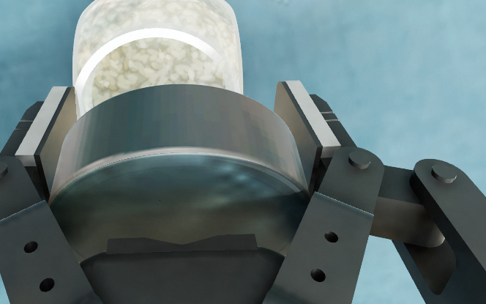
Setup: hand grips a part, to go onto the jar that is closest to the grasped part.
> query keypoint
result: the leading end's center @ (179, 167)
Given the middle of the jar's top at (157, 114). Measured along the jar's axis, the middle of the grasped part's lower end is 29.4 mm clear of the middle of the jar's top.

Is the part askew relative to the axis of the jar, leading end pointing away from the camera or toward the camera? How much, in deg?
Toward, 28.3 deg
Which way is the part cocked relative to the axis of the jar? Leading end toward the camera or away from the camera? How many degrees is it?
Toward, 28.3 deg
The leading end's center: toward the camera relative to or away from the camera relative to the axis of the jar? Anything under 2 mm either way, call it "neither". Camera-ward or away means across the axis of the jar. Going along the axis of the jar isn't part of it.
Away
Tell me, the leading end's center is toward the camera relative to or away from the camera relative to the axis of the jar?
Away
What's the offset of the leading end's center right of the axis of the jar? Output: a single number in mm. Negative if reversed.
7.4
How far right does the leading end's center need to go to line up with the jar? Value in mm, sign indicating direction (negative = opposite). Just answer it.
-7.4
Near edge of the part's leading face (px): (185, 82)
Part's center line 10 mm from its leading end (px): (180, 198)
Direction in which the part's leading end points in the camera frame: [-0.02, -0.66, 0.75]
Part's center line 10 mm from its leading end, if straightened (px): (180, 184)
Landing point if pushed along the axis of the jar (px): (177, 129)
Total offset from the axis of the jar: 9.3 mm
